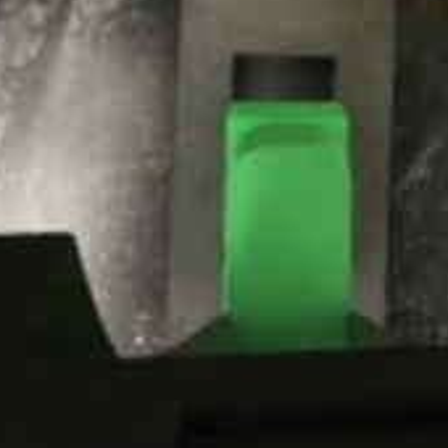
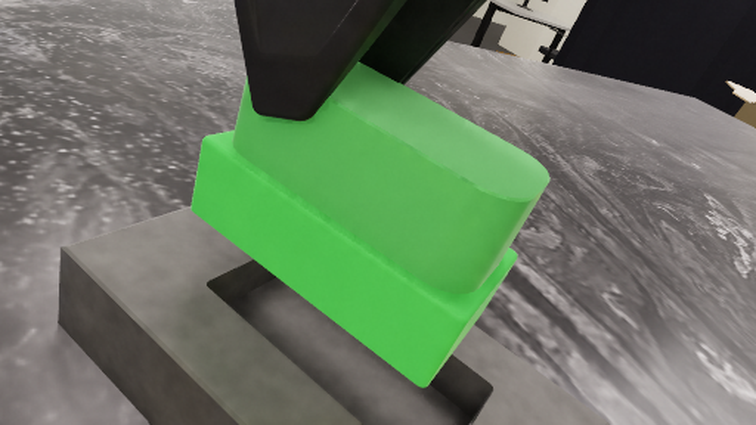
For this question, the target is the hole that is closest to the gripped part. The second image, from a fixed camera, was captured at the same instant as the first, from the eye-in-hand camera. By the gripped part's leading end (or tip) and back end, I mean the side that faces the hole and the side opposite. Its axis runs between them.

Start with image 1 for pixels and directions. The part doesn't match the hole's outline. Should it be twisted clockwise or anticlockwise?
clockwise
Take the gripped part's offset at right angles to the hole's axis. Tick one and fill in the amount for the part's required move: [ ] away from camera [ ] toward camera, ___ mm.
Toward camera, 10 mm
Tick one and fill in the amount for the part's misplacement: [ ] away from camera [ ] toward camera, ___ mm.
Away from camera, 10 mm
